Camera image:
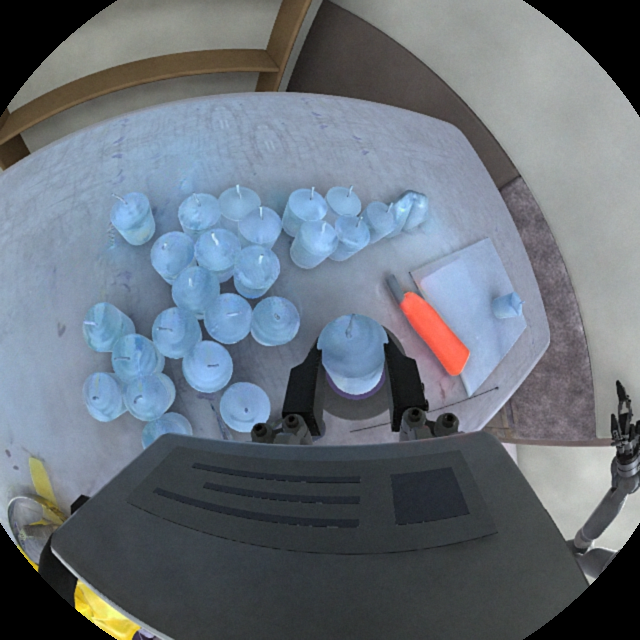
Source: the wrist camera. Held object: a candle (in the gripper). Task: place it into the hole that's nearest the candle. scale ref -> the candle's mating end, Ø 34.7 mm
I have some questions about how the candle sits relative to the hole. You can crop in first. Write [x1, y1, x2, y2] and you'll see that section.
[280, 290, 440, 450]
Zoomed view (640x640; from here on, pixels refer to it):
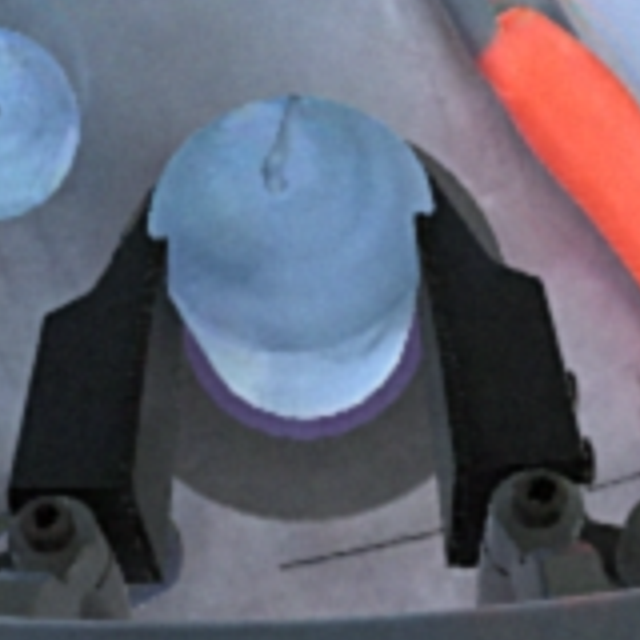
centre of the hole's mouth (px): (304, 314)
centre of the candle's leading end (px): (306, 325)
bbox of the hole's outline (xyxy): [201, 213, 408, 418]
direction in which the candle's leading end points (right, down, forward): [0.18, 0.54, 0.83]
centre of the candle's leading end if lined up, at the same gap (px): (302, 309)
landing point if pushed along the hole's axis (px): (308, 329)
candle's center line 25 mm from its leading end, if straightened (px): (297, 304)
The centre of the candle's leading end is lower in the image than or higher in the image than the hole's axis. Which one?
lower
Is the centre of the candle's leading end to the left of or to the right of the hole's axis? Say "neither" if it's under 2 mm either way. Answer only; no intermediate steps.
neither
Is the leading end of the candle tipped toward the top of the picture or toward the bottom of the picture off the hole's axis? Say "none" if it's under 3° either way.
down
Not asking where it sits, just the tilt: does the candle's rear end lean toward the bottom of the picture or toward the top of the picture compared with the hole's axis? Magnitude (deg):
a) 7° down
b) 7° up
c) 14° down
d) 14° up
d
